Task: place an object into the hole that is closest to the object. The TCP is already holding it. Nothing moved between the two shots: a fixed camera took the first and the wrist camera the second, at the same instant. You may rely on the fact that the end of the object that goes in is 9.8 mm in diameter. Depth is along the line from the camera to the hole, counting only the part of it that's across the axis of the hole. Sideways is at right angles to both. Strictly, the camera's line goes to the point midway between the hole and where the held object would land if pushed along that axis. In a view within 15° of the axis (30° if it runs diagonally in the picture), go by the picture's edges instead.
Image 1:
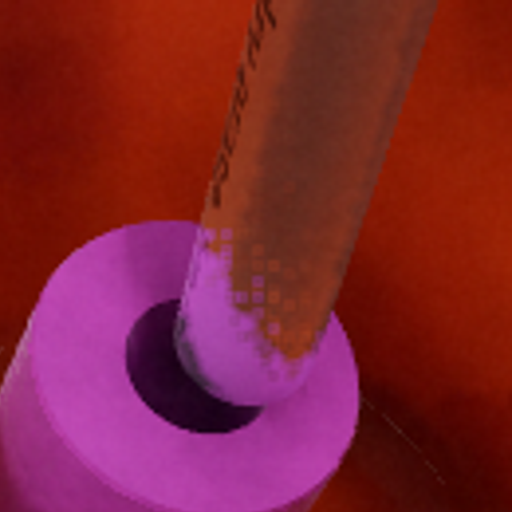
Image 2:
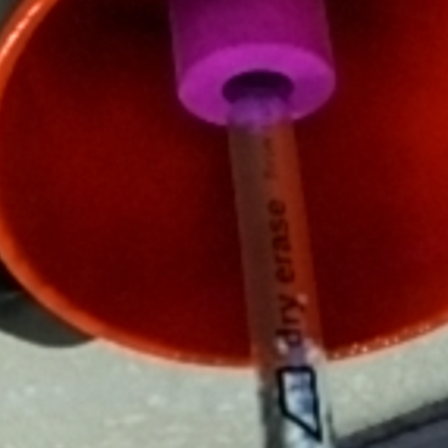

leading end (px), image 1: (244, 347)
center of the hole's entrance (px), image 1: (200, 365)
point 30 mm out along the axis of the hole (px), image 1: (331, 124)
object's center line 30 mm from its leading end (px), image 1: (314, 107)
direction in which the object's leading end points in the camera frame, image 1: [-0.25, 0.33, 0.91]
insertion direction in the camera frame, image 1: [-0.38, 0.36, 0.85]
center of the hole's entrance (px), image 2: (257, 89)
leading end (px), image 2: (258, 111)
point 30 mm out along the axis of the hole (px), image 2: (278, 268)
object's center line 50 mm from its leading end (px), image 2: (293, 403)
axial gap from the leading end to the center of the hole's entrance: 2.5 mm
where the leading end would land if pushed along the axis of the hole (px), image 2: (256, 97)
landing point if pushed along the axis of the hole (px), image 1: (234, 364)
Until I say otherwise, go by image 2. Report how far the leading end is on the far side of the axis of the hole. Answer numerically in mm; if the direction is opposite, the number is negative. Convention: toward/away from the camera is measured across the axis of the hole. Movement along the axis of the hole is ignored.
+2.5
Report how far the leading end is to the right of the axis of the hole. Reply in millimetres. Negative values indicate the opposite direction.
-0.3
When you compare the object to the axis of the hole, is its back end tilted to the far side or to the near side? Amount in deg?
near side, 8°
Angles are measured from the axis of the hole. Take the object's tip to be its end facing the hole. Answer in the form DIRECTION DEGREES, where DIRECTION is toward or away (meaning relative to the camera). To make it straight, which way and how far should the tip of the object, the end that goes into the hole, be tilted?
toward 8
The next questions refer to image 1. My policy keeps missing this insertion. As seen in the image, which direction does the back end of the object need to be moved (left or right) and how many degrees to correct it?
Right, 6 degrees
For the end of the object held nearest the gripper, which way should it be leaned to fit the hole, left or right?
right
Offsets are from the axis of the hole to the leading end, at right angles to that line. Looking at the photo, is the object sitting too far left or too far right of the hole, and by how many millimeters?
Too far right, 2.0 mm
